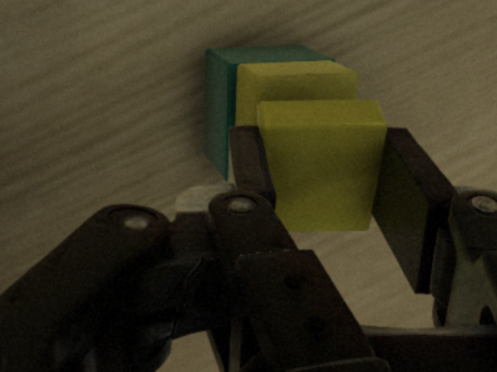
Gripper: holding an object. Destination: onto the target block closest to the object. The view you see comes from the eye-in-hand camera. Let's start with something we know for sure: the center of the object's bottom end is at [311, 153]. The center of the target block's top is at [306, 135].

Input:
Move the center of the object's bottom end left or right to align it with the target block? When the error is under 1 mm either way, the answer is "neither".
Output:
right
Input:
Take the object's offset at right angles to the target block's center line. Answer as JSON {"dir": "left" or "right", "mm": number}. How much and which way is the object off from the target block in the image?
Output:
{"dir": "left", "mm": 2.5}
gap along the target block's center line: 9.0 mm
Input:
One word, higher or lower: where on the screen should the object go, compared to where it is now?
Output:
higher
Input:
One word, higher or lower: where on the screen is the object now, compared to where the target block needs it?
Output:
lower
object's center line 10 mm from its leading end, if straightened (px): [329, 167]
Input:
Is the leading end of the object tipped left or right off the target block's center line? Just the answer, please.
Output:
right
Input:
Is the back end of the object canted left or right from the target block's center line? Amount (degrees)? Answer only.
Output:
left, 13°
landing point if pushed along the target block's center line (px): [297, 142]
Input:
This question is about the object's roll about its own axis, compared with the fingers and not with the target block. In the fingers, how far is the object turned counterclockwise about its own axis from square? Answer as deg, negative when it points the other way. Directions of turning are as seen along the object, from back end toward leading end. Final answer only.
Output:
1
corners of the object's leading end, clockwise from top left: [257, 99], [377, 97], [360, 203], [251, 205]
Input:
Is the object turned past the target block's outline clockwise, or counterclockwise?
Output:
counterclockwise
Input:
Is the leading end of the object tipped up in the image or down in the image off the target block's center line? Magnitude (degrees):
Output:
up, 18°
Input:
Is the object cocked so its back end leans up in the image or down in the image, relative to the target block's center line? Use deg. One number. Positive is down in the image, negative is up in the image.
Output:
18
